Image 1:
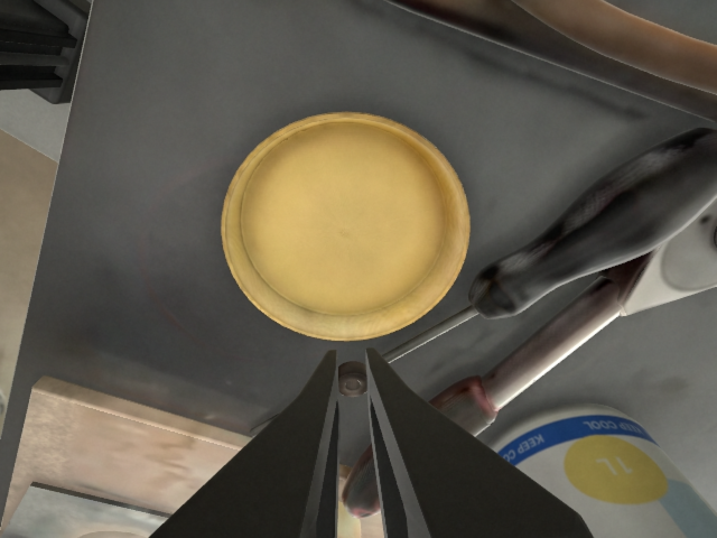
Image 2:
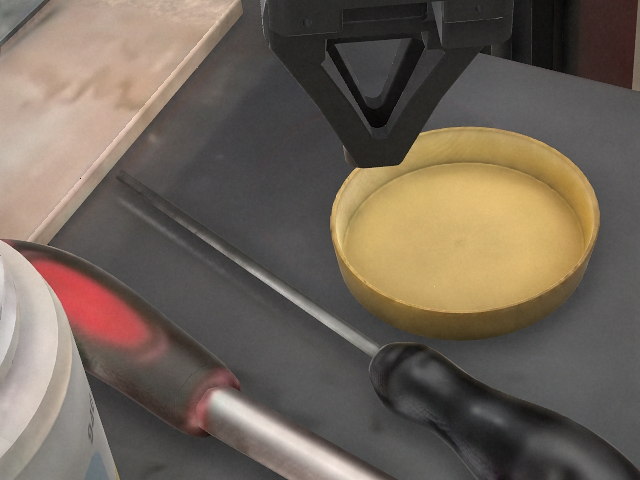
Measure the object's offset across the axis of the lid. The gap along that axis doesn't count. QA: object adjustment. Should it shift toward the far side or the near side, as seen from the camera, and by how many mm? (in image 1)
Near side, 32.5 mm
